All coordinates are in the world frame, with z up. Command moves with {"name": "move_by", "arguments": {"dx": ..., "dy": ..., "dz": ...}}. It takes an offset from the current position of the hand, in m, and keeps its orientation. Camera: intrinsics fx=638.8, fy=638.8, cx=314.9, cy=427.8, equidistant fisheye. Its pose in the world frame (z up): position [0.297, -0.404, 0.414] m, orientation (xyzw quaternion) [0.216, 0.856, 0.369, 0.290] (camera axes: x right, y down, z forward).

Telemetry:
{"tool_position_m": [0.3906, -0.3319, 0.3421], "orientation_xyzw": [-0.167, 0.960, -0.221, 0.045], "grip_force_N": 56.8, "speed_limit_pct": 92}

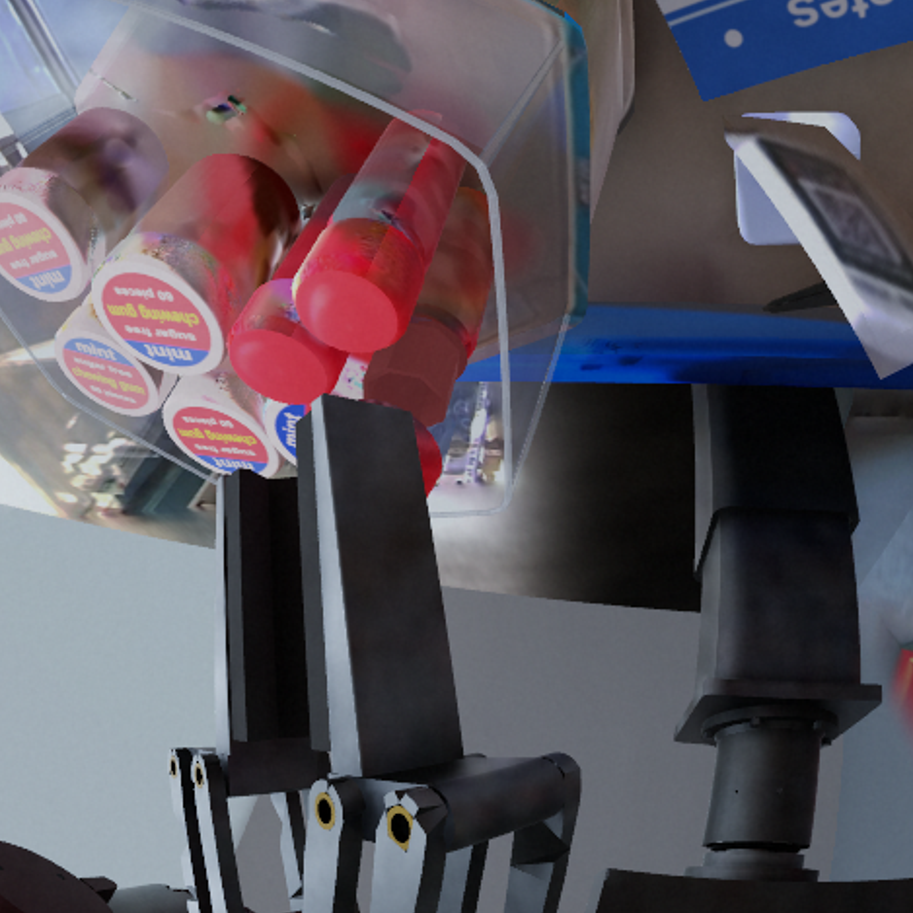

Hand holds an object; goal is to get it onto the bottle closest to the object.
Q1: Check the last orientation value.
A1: [-0.167, 0.960, -0.221, 0.045]
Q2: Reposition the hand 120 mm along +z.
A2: {"name": "move_by", "arguments": {"dx": 0.0000, "dy": 0.0000, "dz": 0.1200}}
